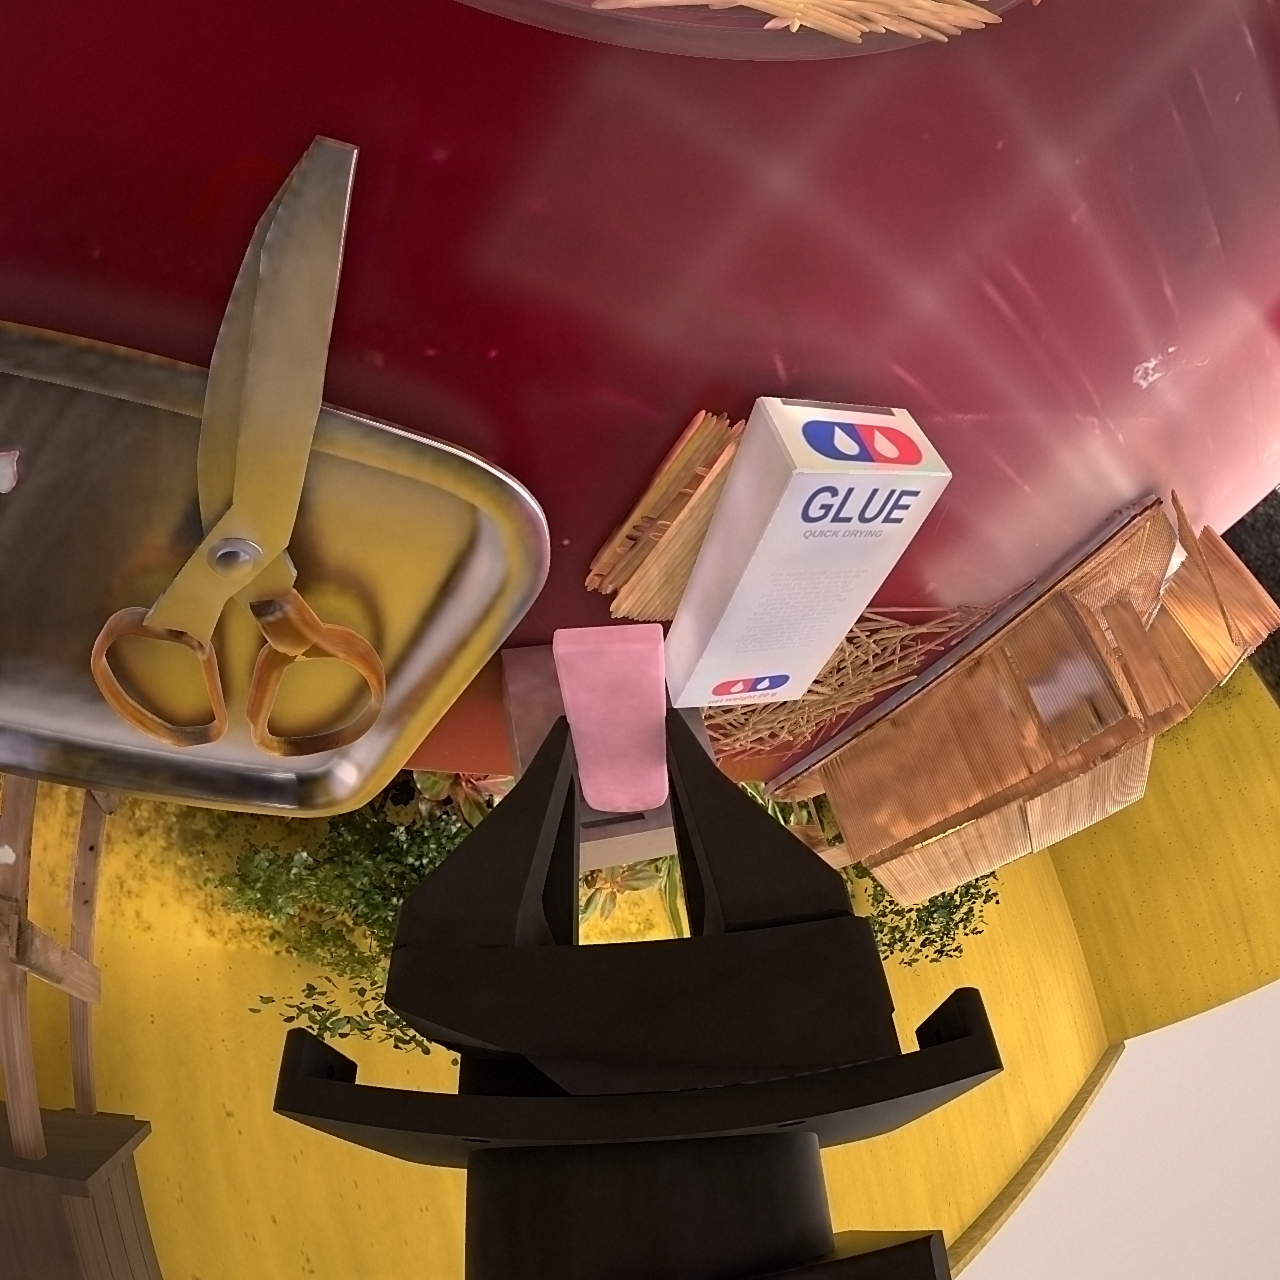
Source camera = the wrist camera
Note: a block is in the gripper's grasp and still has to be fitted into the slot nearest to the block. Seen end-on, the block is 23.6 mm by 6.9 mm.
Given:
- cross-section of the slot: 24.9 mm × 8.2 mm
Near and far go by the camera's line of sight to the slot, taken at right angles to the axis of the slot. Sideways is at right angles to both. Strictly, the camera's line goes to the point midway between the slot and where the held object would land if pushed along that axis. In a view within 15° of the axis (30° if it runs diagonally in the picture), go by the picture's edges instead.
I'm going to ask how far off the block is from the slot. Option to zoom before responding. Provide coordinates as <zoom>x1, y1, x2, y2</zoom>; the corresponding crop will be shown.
<zoom>530, 600, 820, 890</zoom>
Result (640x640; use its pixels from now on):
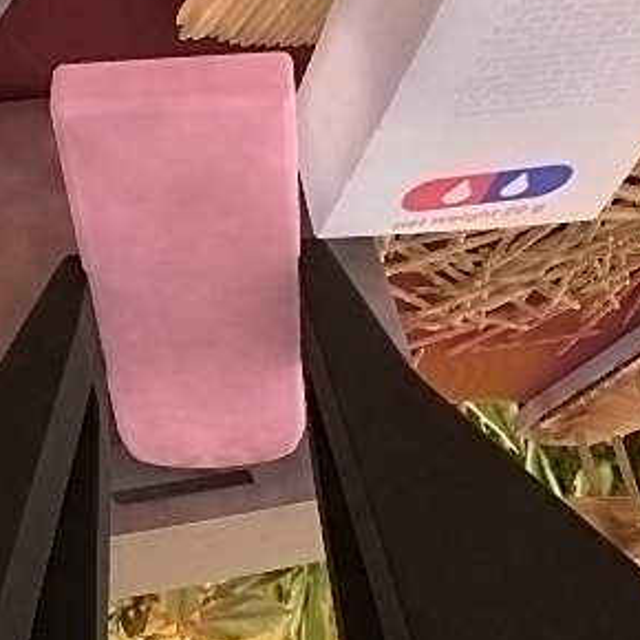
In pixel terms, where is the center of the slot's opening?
[197, 463]
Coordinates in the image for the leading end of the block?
[216, 449]
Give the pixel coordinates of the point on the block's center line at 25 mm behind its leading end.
[201, 337]
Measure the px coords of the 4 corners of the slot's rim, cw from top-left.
[100, 449], [278, 419], [293, 475], [112, 507]
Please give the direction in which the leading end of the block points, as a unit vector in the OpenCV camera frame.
[0.05, 0.73, 0.68]
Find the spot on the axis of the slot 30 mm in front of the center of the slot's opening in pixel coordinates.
[235, 381]
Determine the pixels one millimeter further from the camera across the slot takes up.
6.9
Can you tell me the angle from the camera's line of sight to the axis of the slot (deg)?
20
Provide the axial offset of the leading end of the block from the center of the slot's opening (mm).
4
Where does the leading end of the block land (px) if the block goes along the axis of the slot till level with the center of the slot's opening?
[211, 459]
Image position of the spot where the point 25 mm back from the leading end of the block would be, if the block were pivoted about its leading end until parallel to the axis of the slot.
[249, 379]
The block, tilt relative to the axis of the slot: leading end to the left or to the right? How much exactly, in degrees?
17° right
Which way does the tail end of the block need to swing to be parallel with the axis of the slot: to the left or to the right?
right
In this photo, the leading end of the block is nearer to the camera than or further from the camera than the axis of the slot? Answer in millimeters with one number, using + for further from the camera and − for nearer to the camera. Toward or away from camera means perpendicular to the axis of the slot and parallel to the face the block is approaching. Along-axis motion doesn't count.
1
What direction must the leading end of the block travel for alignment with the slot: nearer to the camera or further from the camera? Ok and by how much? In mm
1 mm nearer
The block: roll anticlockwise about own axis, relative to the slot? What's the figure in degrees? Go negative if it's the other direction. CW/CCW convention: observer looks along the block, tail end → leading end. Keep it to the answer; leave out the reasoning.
-13
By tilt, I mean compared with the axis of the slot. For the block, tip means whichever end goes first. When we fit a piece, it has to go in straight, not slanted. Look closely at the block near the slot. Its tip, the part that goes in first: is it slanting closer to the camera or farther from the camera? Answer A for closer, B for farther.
A
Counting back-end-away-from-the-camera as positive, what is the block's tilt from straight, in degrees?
7 degrees
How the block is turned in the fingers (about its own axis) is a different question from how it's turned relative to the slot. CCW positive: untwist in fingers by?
+2°
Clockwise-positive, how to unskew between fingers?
-2°
